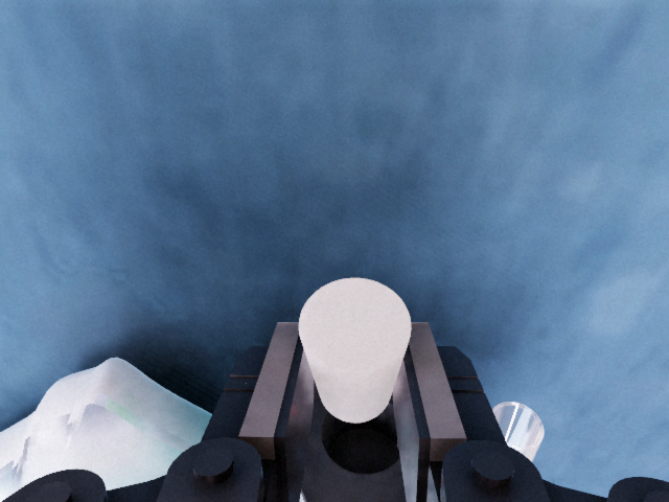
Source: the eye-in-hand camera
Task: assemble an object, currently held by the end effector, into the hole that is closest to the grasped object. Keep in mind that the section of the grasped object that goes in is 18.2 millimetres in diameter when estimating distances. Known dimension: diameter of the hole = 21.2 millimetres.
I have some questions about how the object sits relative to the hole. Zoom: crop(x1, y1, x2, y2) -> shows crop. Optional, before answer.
crop(200, 212, 490, 502)
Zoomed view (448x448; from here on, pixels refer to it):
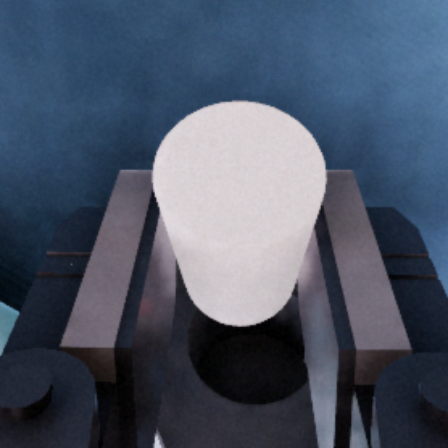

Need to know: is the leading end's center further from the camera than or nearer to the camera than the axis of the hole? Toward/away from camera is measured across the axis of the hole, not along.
nearer

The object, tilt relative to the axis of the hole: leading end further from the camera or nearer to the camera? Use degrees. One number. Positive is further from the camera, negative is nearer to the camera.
10

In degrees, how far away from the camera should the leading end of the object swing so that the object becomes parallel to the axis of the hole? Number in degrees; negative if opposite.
-10

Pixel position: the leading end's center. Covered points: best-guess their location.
[239, 272]

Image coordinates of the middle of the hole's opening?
[253, 339]

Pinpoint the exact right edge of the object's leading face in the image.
[296, 272]

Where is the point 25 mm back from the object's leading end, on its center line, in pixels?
[239, 178]

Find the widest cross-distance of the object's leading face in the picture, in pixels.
113 px

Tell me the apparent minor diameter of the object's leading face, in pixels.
106 px

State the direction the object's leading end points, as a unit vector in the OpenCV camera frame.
[0.04, 0.65, 0.76]

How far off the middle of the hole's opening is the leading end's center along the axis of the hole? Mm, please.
20.4 mm

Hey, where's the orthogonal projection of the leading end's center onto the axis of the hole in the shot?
[254, 262]

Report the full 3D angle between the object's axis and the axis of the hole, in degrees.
10°
